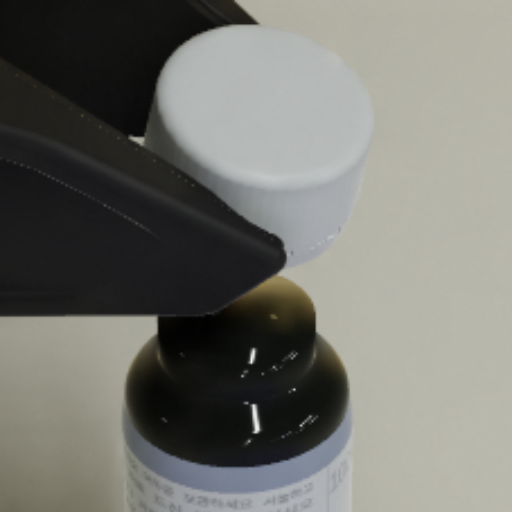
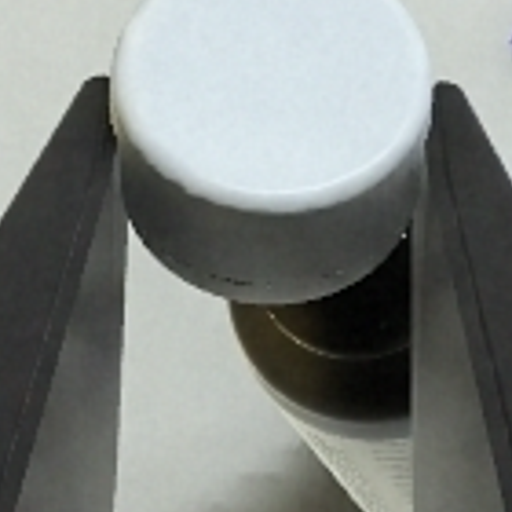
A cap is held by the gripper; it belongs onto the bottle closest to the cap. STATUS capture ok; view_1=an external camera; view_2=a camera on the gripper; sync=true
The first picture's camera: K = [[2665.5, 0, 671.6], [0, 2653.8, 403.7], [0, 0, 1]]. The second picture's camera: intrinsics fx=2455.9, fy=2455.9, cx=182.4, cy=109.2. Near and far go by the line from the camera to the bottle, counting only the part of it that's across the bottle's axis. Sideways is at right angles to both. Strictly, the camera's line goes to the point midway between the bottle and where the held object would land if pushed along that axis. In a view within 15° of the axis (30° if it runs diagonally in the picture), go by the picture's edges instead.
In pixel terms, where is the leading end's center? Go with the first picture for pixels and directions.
(246, 190)

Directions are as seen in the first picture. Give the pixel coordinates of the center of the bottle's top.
(236, 314)

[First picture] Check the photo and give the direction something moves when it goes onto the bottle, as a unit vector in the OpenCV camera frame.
[-0.09, 0.77, 0.63]

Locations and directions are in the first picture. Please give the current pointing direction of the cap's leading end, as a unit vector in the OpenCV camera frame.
[-0.28, 0.59, 0.76]

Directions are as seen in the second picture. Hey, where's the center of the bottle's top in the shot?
(348, 239)

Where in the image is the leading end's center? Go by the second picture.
(268, 174)

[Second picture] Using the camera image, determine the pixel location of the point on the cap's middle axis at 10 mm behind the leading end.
(270, 97)

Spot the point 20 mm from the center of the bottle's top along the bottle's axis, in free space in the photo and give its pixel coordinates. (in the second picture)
(295, 148)

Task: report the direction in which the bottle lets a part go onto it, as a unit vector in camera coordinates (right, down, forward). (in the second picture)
[0.24, 0.36, 0.90]

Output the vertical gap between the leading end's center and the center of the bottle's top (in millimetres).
13.2 mm

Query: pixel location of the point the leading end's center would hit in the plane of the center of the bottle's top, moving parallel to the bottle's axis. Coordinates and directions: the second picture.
(305, 232)

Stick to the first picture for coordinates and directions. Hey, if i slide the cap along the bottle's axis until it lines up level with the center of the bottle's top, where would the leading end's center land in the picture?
(247, 295)

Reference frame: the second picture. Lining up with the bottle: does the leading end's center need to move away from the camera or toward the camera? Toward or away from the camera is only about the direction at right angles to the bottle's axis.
toward

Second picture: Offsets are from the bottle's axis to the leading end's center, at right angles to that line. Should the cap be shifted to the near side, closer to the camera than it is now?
Yes

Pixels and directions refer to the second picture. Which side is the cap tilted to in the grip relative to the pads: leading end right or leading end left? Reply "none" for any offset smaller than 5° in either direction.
none

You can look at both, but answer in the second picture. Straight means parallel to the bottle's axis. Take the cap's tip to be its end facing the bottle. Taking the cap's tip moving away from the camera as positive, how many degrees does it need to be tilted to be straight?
4°

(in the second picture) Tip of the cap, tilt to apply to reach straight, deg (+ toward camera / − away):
-4°

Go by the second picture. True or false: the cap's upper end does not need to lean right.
true

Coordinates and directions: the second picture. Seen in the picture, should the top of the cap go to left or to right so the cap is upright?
left

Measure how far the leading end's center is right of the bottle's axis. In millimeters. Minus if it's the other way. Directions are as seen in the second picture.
-2.5

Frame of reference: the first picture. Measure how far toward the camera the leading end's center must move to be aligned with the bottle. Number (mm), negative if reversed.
3.2

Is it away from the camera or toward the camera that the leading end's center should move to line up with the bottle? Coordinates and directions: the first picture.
toward
